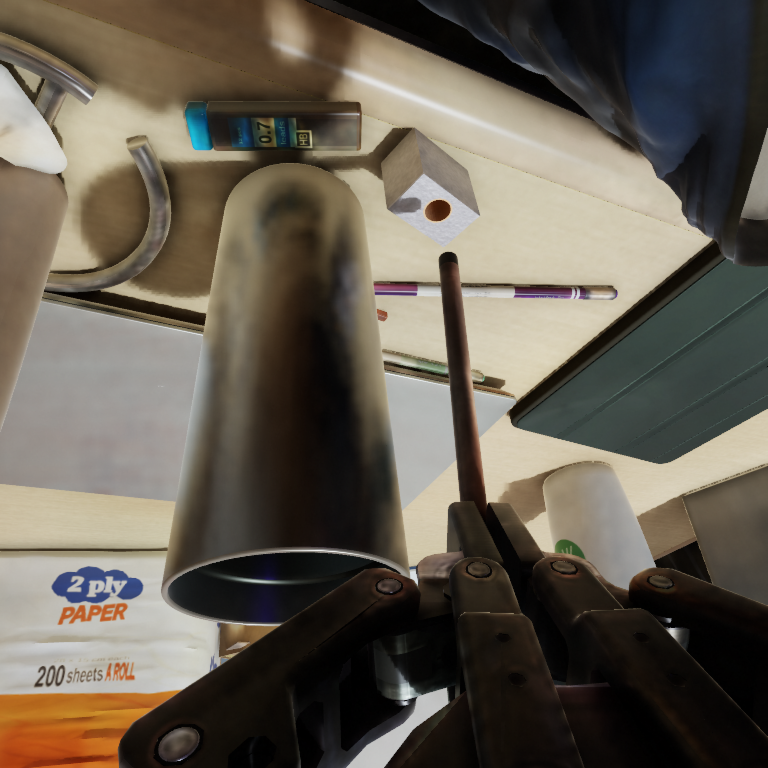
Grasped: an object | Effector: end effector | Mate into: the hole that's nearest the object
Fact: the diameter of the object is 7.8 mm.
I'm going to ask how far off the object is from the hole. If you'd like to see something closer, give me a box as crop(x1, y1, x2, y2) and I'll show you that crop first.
crop(340, 130, 520, 310)
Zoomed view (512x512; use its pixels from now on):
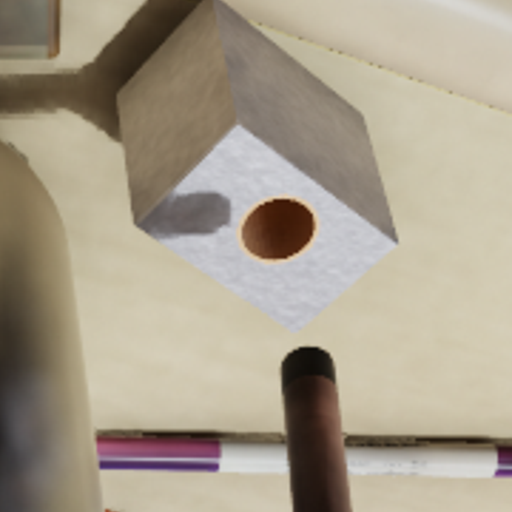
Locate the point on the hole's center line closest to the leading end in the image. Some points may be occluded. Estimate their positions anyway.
(311, 385)
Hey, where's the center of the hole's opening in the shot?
(278, 230)
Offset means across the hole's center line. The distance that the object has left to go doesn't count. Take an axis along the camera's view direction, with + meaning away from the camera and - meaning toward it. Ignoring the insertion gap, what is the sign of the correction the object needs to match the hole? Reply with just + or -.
+
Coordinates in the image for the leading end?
(306, 363)
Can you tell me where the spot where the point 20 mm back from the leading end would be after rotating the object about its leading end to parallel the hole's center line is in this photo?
(327, 462)
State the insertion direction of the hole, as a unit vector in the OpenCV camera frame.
[-0.08, -0.81, 0.59]
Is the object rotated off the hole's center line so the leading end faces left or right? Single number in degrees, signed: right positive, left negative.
4
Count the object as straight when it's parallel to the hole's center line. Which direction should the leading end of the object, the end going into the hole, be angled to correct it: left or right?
left
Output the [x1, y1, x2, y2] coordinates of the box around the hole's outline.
[241, 198, 315, 260]
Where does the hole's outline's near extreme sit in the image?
(271, 200)
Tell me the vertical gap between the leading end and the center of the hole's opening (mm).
35.6 mm
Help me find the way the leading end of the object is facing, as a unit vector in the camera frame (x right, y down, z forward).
[-0.01, -0.81, 0.58]
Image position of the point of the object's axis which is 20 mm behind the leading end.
(317, 464)
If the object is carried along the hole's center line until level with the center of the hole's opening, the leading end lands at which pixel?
(273, 207)
